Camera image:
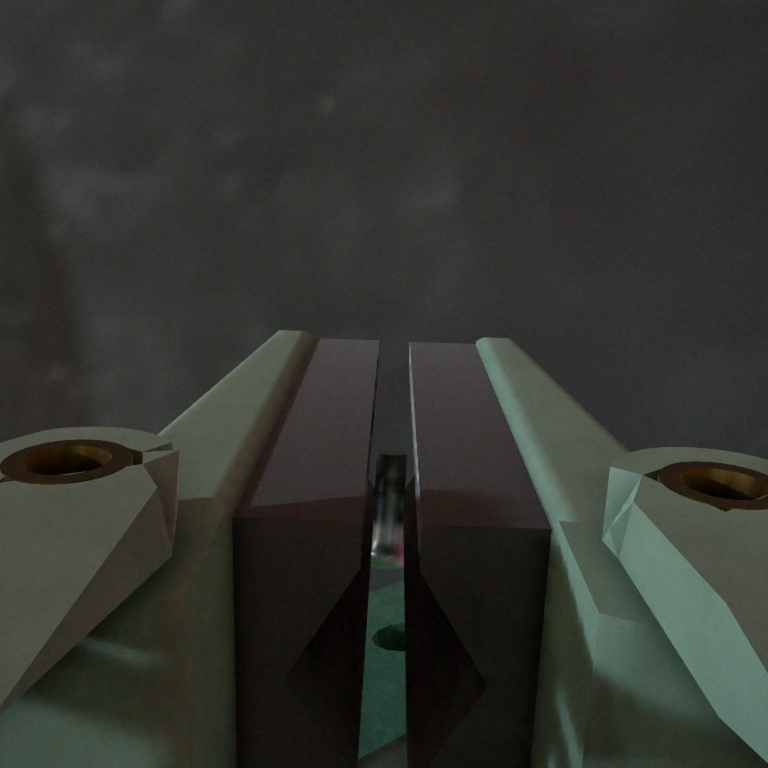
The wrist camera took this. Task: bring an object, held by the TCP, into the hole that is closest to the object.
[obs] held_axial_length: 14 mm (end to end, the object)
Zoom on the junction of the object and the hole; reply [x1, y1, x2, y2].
[200, 390, 550, 740]
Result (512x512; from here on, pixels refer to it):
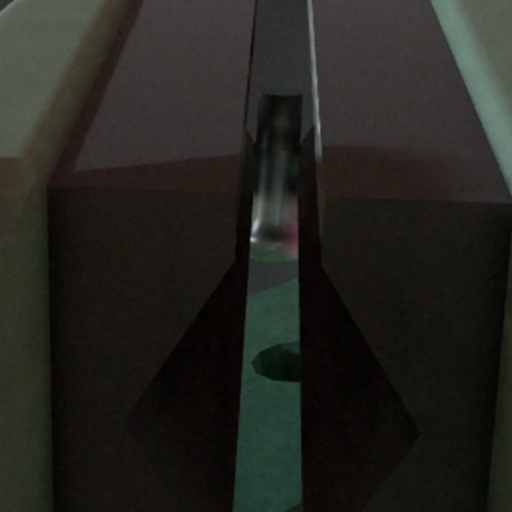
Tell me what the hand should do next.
Tilt the object's rear end 7° left, pivoting on its leading end. Move the object 2 mm right and 1 mm to the far side. Then slide it straight in.
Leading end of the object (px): x=271, y=254
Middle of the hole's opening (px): x=301, y=360
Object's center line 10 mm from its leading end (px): x=278, y=134
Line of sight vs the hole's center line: 66°
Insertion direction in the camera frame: [0.08, 0.99, 0.12]
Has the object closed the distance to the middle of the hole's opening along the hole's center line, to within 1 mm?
No
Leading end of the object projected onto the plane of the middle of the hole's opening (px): x=281, y=369
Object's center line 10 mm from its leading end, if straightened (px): x=262, y=135
